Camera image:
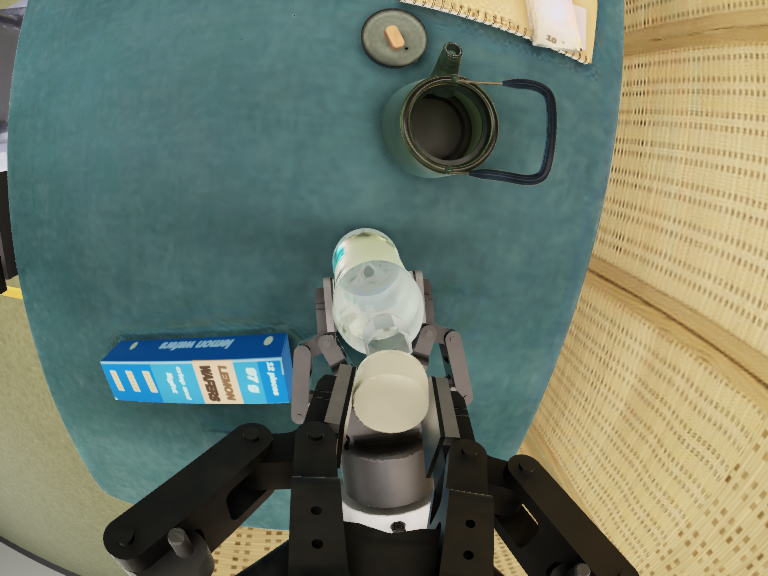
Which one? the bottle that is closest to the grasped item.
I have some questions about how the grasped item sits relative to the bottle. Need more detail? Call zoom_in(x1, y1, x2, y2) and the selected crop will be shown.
zoom_in(310, 310, 450, 450)
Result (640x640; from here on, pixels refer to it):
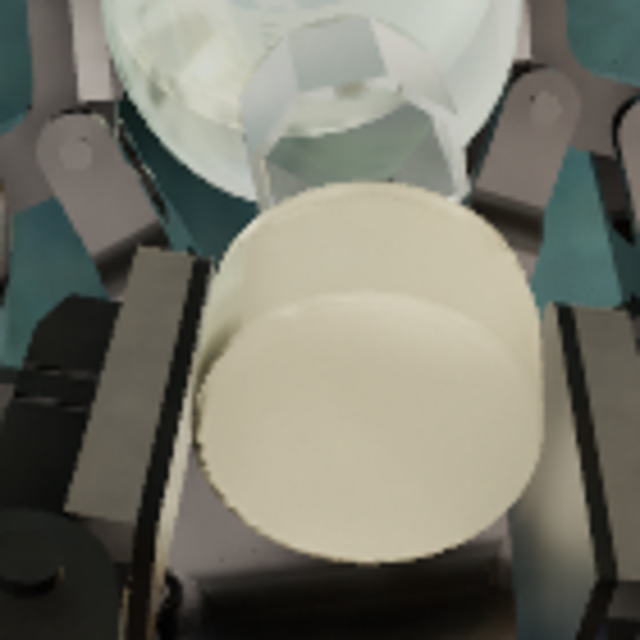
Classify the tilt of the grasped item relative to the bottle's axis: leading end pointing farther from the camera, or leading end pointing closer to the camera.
farther
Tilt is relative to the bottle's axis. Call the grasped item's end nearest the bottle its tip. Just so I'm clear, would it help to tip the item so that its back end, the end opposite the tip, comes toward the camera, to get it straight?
No
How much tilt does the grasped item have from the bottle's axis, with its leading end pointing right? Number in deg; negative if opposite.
9
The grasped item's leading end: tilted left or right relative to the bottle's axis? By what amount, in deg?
right, 9°
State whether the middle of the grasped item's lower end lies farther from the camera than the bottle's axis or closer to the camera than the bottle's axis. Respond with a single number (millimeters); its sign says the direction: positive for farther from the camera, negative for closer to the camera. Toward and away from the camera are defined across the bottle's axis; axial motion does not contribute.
-5
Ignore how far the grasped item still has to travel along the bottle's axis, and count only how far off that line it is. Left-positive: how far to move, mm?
-3 mm
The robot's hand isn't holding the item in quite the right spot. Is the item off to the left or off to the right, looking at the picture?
It's off to the left.
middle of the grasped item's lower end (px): (370, 315)
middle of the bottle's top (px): (360, 176)
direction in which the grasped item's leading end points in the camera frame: [0.04, -0.35, 0.94]
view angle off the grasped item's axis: 35°
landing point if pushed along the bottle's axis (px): (328, 146)
